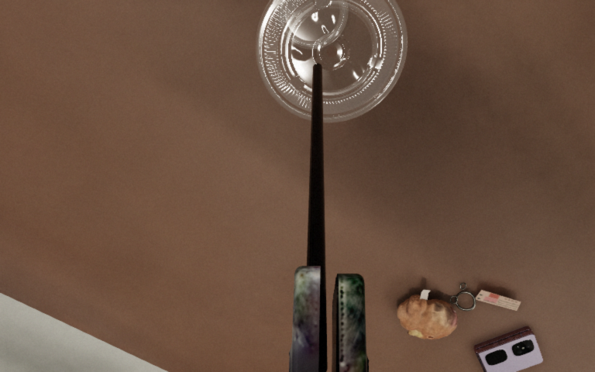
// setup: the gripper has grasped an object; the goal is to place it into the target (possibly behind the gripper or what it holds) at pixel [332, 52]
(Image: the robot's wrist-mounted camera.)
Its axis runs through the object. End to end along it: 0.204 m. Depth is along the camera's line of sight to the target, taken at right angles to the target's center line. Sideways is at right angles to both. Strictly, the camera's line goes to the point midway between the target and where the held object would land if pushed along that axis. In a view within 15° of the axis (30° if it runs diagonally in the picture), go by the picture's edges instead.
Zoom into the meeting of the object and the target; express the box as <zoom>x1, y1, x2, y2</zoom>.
<zoom>160, 0, 470, 310</zoom>
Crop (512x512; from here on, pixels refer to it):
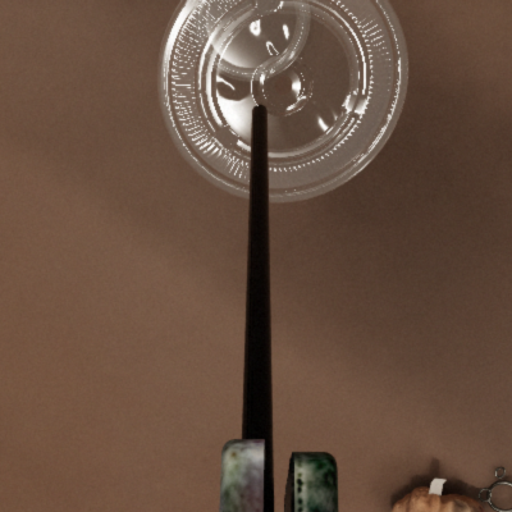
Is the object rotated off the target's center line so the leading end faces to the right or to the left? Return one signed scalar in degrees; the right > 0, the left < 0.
7
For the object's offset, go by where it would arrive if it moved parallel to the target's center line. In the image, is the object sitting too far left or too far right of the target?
Left
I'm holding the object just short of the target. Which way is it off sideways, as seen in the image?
Left.
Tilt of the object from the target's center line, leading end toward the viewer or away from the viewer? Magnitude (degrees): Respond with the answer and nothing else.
1° toward
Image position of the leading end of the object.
(259, 111)
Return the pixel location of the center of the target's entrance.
(284, 86)
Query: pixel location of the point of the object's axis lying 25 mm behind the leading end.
(259, 137)
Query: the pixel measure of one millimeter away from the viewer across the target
2.5
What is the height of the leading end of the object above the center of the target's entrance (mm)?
26.3
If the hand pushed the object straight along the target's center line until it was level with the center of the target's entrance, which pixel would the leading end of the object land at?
(252, 92)
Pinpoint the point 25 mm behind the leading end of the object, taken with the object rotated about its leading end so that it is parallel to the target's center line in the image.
(267, 133)
